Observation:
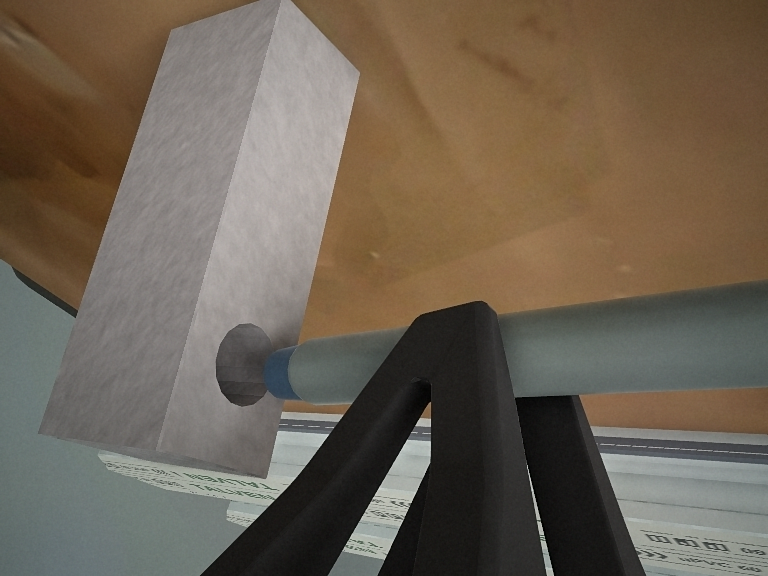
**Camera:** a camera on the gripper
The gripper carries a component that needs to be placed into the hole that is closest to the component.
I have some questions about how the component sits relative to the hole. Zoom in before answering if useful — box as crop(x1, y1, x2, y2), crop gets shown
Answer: crop(130, 250, 430, 550)
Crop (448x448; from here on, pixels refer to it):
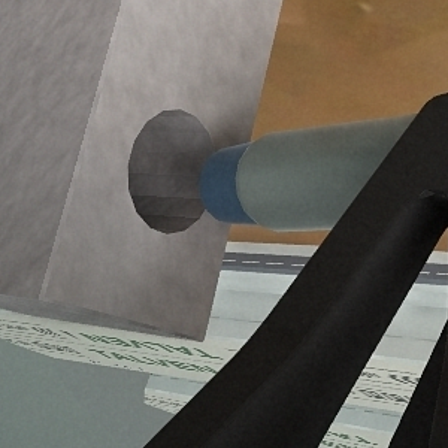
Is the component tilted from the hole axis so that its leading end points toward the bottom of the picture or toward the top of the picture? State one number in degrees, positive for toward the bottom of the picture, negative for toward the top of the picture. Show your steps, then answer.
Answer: Leading end at (230, 185)
20 mm back along its center line: (324, 177)
If it were straight, that would be at (343, 191)
The difference has a component of 12.6 px toward the top of the picture
At about 7.68 px/mm, that's 12.6 / 7.68 = 1.6 mm
Its rear end leans asin(1.6 / 20) = 5° that way, so its leading end points toward the bottom of the picture
Answer: 5
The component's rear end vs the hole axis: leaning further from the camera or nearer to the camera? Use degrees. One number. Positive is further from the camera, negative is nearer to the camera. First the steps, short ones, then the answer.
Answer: If it were straight, the component would be seen about 48° from end-on
It's seen about 37° from end-on
Its rear end leans 48 - 37 = 11° nearer to the camera, so its leading end points further from the camera
Answer: -11
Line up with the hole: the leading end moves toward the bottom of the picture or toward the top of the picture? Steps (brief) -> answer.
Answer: Leading end at (230, 185), hole at (174, 171)
Gap along the axis ≈ 9.0 mm
Pushed straight in, it lands at (184, 183)
Its miss has a component of 11.7 px toward the bottom of the picture
Scale that way ≈ 6.9 px/mm
Offset = 11.7 / 6.9 = 1.7 mm
Answer: Up
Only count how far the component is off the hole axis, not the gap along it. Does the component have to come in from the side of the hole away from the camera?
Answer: Yes
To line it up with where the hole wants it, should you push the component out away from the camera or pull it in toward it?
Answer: Pull in
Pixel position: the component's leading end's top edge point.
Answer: (230, 146)
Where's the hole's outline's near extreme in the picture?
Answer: (127, 168)
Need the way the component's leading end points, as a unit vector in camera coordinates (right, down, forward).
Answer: [-0.70, 0.13, 0.70]
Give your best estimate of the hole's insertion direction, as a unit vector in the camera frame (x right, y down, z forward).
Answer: [-0.82, 0.03, 0.56]
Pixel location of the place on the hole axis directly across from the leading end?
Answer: (220, 173)
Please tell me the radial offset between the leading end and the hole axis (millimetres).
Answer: 2.9 mm
